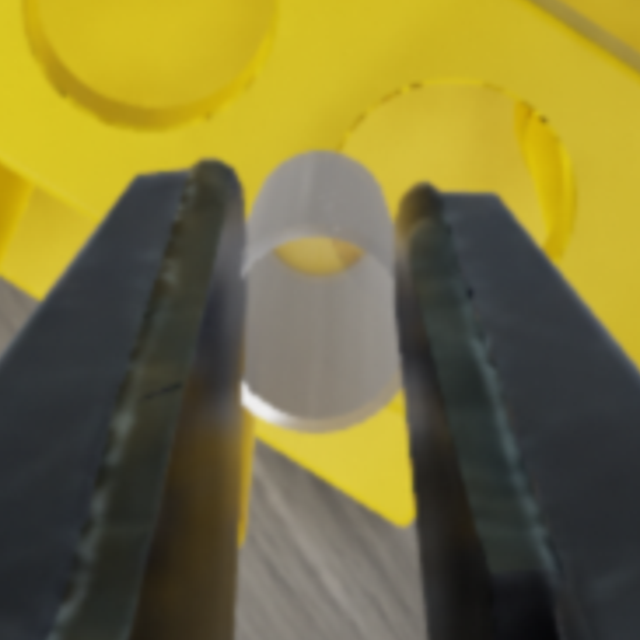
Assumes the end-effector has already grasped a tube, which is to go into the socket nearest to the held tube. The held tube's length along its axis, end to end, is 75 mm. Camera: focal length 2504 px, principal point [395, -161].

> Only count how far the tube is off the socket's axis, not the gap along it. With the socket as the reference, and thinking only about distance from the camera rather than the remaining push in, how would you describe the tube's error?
Closer to the camera than the target
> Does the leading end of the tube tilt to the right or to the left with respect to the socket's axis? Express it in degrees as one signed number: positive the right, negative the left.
-1
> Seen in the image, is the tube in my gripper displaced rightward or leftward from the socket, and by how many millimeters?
Leftward, 11.5 mm
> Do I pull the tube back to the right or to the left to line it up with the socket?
right
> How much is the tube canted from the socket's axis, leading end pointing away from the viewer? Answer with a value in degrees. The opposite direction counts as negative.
12
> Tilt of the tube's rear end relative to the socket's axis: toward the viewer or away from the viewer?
toward
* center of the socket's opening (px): [451, 201]
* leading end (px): [320, 212]
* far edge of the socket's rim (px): [460, 319]
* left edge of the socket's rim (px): [329, 212]
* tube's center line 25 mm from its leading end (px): [319, 240]
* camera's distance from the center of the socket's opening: 22.5 cm
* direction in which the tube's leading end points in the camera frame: [-0.03, 0.06, 1.00]
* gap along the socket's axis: 3.9 mm
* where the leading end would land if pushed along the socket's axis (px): [320, 199]
